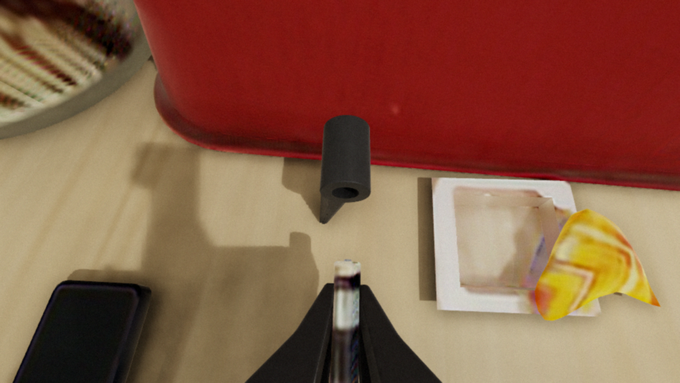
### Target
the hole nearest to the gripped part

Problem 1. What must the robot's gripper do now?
Tilt the gripped part's back end 7.7 degrees nearer to the camera, pivoting on its leading end. Shift the gripped part 2 mm to the left. Then push it straight in.
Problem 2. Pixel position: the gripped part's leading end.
[347, 259]
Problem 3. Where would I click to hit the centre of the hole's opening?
[345, 193]
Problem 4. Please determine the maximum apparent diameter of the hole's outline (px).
27
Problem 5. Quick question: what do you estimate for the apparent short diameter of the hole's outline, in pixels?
11
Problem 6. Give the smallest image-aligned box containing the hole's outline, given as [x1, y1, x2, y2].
[331, 187, 359, 198]
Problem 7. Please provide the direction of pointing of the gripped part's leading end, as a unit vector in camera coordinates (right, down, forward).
[0.04, -0.96, 0.29]
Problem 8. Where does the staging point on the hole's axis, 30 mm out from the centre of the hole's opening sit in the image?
[343, 263]
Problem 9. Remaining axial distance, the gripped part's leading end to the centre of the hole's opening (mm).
28 mm
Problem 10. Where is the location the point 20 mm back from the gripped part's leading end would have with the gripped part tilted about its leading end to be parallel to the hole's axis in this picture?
[346, 315]
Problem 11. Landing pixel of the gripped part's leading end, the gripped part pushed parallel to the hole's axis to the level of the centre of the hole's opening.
[348, 192]
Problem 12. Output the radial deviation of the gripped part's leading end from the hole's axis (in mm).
2
